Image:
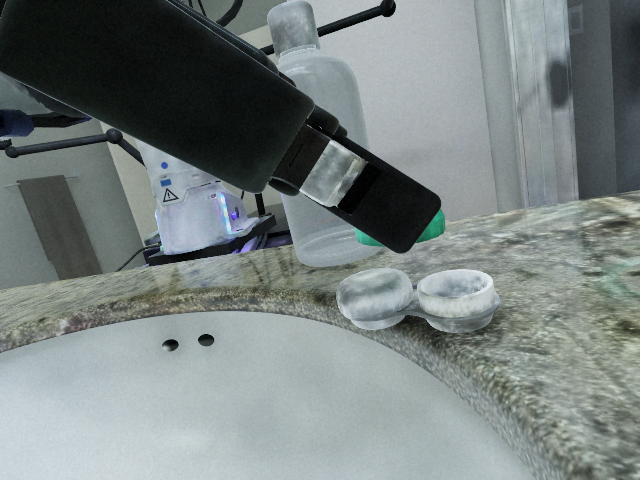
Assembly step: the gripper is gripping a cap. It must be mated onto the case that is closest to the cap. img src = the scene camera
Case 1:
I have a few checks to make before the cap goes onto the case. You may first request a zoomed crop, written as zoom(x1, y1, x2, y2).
zoom(270, 100, 570, 400)
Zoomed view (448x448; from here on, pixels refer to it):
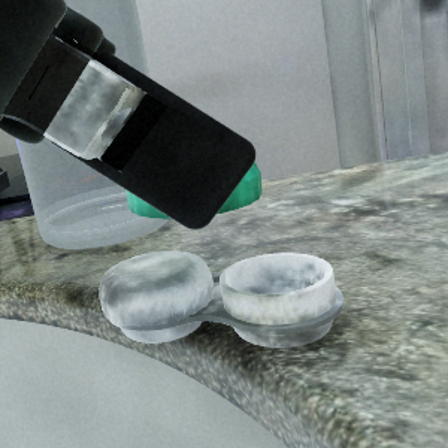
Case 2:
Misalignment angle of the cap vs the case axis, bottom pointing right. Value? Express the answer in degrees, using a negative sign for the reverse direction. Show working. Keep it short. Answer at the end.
Bottom at (193, 200)
10 mm back along its center line: (188, 160)
If it were straight, that would be at (186, 160)
The difference has a component of 2.5 px right
At about 4.26 px/mm, that's 2.5 / 4.26 = 0.6 mm
Its tail end leans asin(0.6 / 10) = 3° that way, so its bottom points left
Final answer: -3
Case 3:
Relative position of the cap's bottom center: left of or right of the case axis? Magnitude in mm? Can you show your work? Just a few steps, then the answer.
Bottom at (193, 200), case at (274, 272)
Gap along the axis ≈ 22.8 mm
Pushed straight on, it lands at (209, 285)
Its miss has a component of 66.2 px left
Scale that way ≈ 4.12 px/mm
Offset = 66.2 / 4.12 = 16.1 mm
Final answer: Left, 16.1 mm
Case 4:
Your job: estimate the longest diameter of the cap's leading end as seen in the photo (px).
135 px
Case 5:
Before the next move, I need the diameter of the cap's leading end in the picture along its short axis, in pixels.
32 px
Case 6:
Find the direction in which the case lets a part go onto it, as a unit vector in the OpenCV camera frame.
[0.22, 0.95, 0.23]
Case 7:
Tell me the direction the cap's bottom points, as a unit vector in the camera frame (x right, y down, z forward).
[0.16, 0.96, 0.23]
